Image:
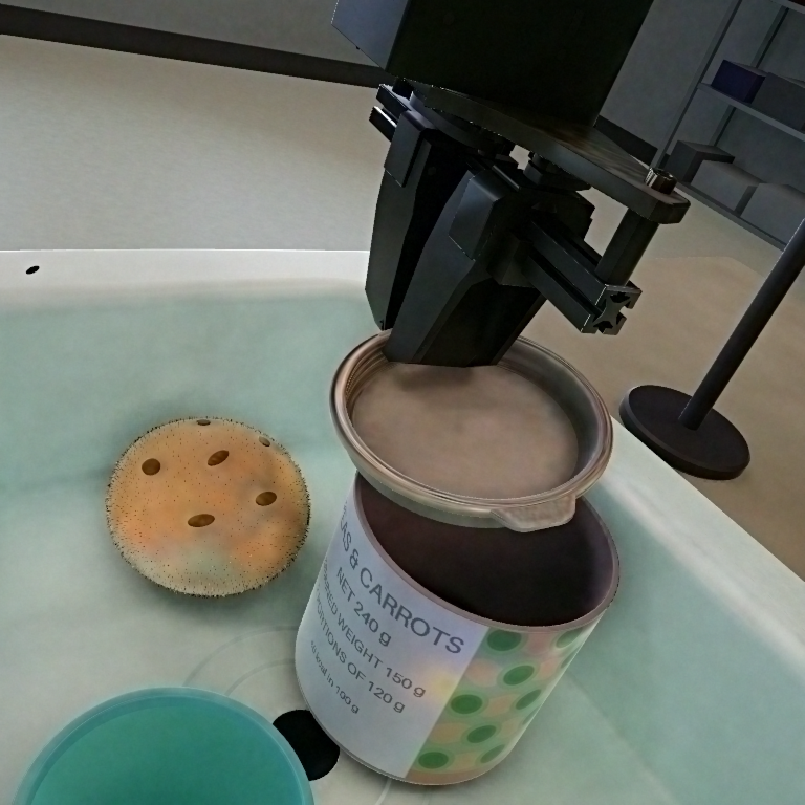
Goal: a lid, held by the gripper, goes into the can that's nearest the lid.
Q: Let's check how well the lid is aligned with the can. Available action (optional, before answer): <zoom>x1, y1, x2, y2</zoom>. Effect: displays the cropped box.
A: <zoom>290, 310, 770, 790</zoom>
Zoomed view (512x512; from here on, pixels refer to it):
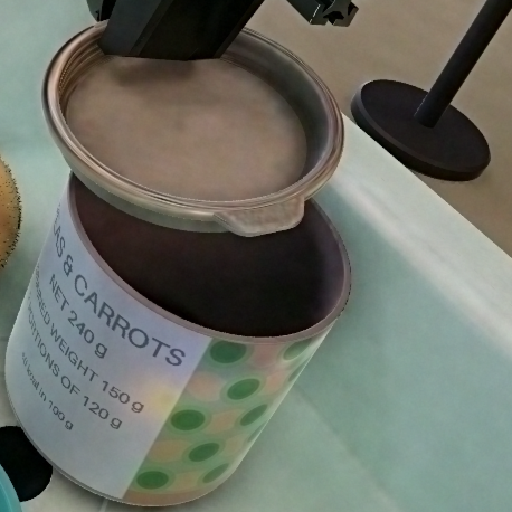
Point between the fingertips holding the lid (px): (134, 39)

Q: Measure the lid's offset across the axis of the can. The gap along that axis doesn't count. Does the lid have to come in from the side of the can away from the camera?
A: Yes

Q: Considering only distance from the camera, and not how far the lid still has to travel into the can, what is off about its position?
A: It is too far from the camera
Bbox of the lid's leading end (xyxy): [54, 49, 318, 233]
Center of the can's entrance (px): (211, 220)
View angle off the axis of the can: 53°

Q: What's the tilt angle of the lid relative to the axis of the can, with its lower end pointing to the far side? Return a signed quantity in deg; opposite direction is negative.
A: 9

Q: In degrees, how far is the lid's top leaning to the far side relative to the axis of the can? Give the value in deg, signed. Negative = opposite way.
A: -9
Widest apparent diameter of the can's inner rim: 289 px
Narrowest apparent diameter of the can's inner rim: 175 px
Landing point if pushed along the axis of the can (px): (173, 160)
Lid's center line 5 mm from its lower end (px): (190, 113)
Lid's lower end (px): (186, 130)
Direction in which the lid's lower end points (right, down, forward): [-0.12, 0.75, 0.64]

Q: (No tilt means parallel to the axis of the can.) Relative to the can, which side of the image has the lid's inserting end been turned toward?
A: Right

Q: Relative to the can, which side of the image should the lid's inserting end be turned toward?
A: Left
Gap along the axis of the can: 8.8 mm

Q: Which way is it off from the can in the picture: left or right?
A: Left

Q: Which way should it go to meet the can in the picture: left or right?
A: Right
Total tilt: 12°
